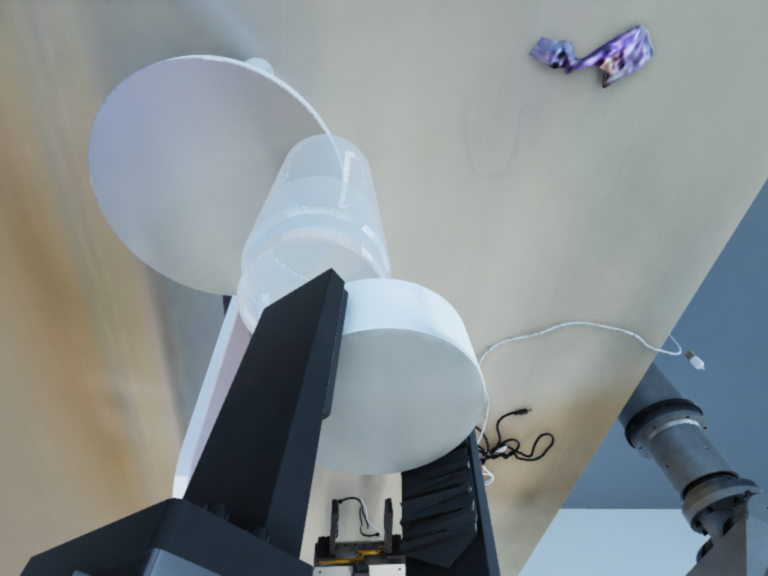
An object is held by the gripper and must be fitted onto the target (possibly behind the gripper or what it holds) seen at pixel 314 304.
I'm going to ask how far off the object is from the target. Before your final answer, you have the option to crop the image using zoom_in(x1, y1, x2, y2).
zoom_in(180, 150, 600, 570)
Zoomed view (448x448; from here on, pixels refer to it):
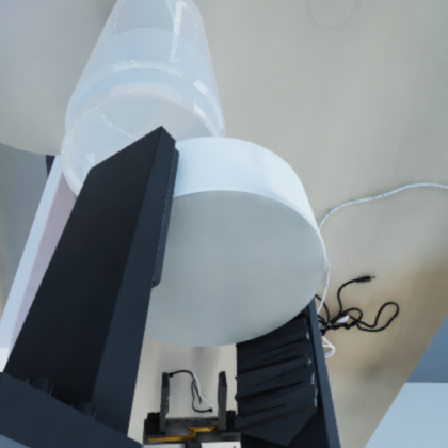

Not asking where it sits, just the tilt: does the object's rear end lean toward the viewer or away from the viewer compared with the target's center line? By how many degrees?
toward, 1°

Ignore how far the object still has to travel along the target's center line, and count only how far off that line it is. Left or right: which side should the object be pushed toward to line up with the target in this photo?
left

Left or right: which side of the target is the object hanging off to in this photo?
right
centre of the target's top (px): [143, 164]
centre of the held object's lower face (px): [208, 220]
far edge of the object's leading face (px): [204, 287]
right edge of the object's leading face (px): [305, 219]
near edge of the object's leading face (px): [214, 135]
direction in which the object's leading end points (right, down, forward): [-0.08, -0.54, 0.84]

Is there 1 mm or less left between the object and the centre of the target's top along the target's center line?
no
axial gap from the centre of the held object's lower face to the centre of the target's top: 32.8 mm
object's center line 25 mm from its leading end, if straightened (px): [213, 276]
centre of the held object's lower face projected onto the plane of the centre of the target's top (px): [204, 165]
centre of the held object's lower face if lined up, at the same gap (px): [137, 220]
